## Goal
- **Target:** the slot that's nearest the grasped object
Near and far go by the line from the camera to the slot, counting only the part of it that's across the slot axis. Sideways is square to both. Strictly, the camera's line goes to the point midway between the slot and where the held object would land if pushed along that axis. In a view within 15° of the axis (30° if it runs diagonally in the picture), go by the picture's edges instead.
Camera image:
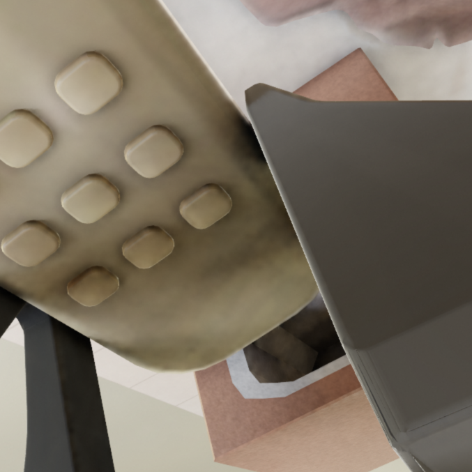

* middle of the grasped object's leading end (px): (255, 314)
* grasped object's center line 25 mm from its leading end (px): (181, 248)
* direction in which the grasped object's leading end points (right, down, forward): [0.52, 0.55, 0.66]

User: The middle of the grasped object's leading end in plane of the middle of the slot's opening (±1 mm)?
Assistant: no
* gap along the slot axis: 0.0122 m
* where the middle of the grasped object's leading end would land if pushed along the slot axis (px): (282, 333)

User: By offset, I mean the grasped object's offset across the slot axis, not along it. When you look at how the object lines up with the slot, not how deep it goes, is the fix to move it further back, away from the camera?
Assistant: No

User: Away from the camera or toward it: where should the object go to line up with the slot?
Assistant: Toward it

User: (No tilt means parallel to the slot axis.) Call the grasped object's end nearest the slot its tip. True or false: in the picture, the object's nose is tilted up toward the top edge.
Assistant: False

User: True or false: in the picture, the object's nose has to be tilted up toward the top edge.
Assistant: True

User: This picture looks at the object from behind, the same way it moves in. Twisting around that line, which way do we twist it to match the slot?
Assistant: Clockwise.

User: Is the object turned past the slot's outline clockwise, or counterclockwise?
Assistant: counterclockwise

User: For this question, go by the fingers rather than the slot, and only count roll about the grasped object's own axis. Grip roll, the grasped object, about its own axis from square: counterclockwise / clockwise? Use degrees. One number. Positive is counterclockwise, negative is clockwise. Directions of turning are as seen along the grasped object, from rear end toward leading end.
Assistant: 4.8

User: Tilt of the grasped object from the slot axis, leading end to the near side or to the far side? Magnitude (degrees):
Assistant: 6.9° to the near side

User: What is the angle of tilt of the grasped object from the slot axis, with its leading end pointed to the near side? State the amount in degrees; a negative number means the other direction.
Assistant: 6.9

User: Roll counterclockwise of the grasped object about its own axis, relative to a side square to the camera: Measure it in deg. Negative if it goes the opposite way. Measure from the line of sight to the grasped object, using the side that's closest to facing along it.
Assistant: -20.7
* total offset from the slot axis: 0.0124 m
